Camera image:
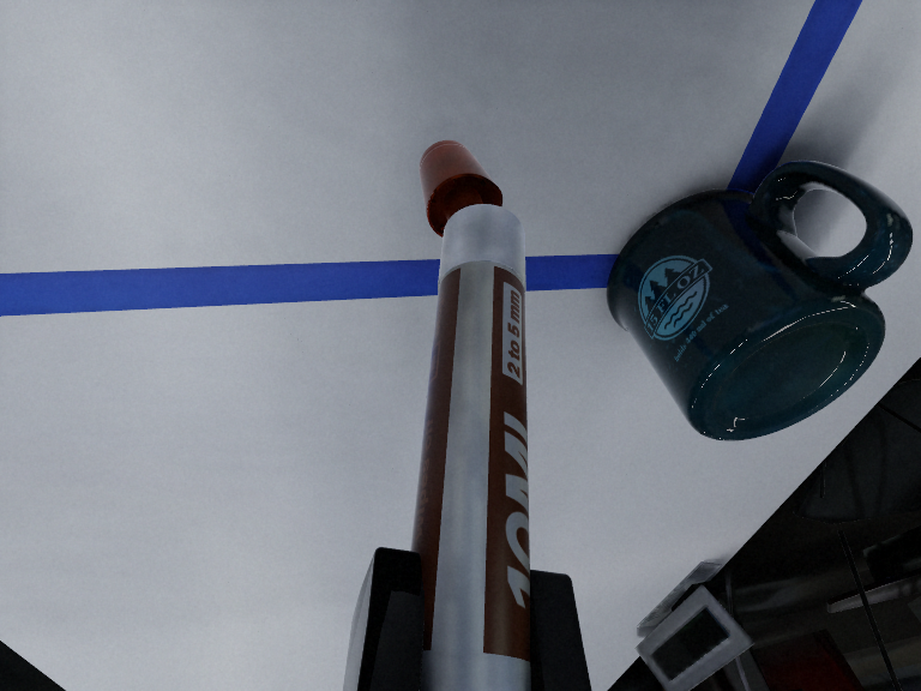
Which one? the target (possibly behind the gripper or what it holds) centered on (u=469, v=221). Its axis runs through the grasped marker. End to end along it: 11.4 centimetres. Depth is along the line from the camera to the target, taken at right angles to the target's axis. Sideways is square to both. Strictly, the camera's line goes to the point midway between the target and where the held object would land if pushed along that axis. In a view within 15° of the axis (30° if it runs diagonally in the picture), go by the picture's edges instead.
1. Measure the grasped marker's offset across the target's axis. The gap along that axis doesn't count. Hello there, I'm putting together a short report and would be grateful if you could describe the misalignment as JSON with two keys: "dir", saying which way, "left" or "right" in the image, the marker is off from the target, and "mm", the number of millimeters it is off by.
{"dir": "right", "mm": 1.8}

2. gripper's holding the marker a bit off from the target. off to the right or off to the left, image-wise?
to the right

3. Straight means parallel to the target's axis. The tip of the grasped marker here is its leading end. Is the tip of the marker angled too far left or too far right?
Too far right

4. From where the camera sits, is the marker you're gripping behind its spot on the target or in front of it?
In front

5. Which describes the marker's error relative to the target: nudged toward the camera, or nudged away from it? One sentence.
It's nudged toward the camera.

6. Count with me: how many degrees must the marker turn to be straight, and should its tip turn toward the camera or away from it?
3 degrees, away from the camera.
